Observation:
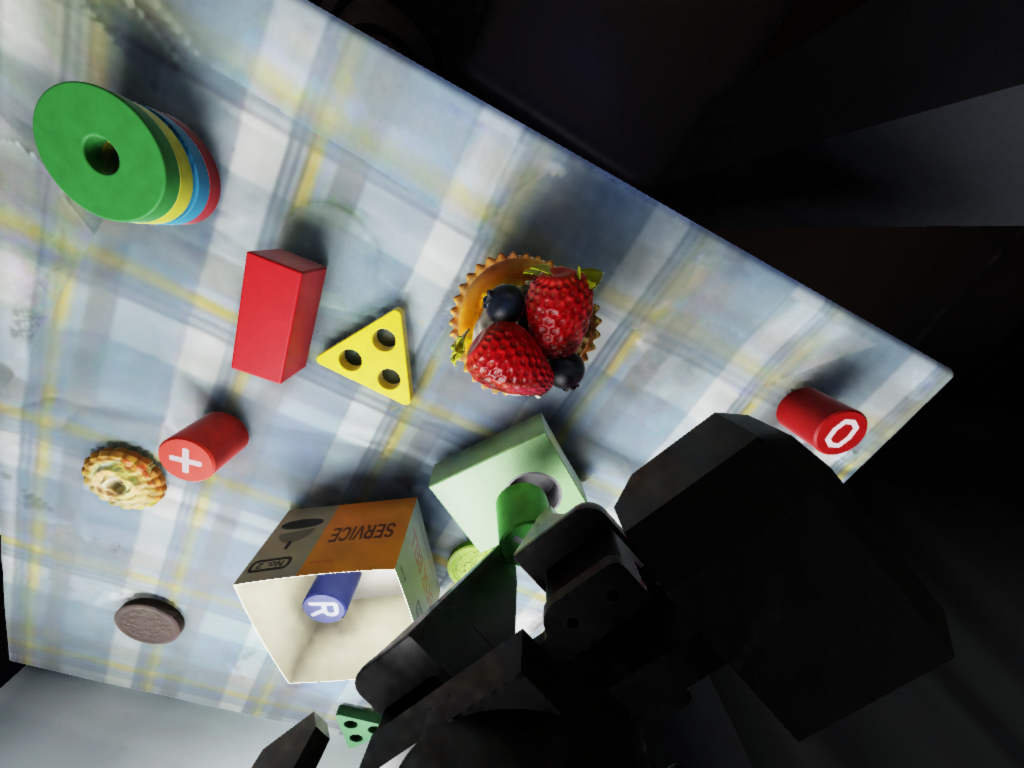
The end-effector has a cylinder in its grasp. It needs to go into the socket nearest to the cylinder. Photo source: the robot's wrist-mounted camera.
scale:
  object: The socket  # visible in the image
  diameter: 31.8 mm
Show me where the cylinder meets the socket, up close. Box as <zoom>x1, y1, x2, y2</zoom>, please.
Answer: <zoom>440, 410, 600, 570</zoom>
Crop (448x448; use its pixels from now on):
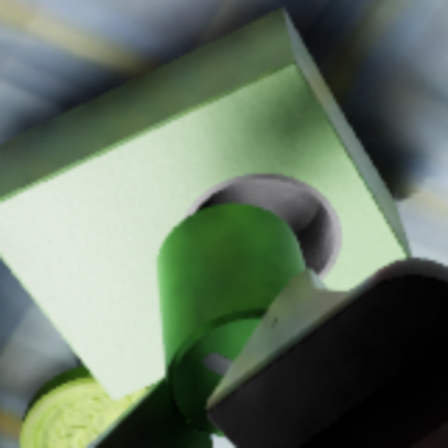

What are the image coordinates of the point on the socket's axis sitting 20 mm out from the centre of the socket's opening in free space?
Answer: (268, 310)

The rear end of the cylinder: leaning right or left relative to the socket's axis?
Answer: Right

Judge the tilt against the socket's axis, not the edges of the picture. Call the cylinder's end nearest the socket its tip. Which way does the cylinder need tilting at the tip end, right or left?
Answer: Right

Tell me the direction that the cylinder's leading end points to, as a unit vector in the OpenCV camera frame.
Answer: [-0.10, -0.37, 0.93]

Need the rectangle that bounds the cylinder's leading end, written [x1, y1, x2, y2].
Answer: [155, 199, 298, 317]

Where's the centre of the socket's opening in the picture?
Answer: (259, 241)

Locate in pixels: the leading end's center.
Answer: (227, 260)

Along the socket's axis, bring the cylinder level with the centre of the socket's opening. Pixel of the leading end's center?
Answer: (223, 207)

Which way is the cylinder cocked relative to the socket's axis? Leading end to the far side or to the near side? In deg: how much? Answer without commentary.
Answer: 1 deg to the far side

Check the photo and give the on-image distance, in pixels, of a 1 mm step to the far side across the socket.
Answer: 3.8

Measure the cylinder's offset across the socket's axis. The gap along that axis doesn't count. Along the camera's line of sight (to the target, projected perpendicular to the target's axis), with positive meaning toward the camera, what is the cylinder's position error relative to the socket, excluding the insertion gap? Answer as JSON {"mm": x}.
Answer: {"mm": 10}

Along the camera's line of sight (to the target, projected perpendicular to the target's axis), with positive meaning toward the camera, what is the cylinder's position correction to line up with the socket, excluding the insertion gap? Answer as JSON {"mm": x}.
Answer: {"mm": -10}
